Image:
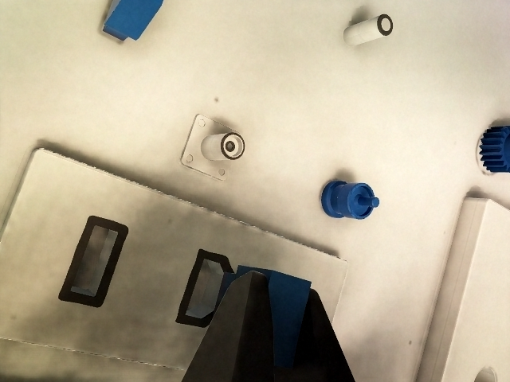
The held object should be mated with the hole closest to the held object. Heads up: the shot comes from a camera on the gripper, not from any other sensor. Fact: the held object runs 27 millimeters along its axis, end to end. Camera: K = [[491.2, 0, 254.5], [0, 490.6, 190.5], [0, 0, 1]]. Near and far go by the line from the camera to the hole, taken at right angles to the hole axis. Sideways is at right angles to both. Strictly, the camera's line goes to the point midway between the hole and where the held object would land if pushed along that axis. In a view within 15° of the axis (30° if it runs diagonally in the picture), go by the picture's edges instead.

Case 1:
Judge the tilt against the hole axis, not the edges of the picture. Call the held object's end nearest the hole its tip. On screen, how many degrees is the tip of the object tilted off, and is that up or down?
5°, down

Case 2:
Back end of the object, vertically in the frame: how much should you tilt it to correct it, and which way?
5°, down

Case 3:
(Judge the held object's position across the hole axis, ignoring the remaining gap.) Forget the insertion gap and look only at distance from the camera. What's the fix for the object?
Move it away from the camera.
